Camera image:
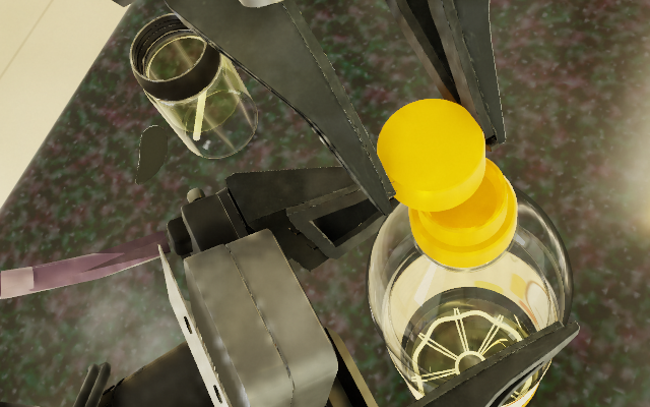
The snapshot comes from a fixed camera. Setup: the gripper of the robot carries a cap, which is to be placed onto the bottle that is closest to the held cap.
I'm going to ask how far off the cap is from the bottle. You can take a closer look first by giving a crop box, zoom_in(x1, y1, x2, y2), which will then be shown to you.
zoom_in(290, 60, 570, 340)
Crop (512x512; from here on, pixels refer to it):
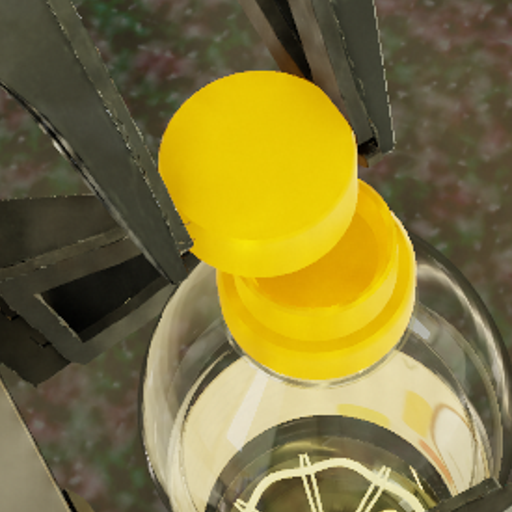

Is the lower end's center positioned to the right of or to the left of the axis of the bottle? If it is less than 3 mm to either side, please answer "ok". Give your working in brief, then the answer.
Lower end at (260, 190), bottle at (312, 239)
Gap along the axis ≈ 2.1 mm
Pushed straight on, it lands at (261, 196)
Its miss has a component of 46.6 px to the left
Scale that way ≈ 6.62 px/mm
Offset = 46.6 / 6.62 = 7.0 mm
Answer: Left

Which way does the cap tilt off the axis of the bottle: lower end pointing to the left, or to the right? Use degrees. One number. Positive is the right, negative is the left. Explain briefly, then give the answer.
Lower end at (260, 190)
10 mm back along its center line: (256, 160)
If it were straight, that would be at (256, 161)
The difference has a component of 0.2 px to the left
At about 6.9 px/mm, that's 0.2 / 6.9 = 0.0 mm
Its tail end leans asin(0.0 / 10) = 0° that way
Answer: 0

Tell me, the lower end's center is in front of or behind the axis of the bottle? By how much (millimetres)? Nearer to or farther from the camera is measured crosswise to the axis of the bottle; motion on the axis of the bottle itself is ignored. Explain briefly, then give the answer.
Lower end at (260, 190), bottle at (312, 239)
Gap along the axis ≈ 2.1 mm
Pushed straight on, it lands at (261, 196)
Its miss has a component of 47.4 px away from the viewer
Scale that way ≈ 5.92 px/mm
Offset = 47.4 / 5.92 = 8.0 mm
Answer: Behind, 8.0 mm

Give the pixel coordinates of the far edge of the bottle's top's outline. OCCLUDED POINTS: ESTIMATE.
(305, 165)

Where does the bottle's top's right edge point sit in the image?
(397, 231)

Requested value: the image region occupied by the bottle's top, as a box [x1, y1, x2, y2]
[231, 165, 397, 316]

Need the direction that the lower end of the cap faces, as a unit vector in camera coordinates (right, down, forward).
[0.20, 0.39, 0.90]

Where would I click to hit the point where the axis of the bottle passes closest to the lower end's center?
(312, 233)

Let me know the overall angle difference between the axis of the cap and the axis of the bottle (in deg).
1°
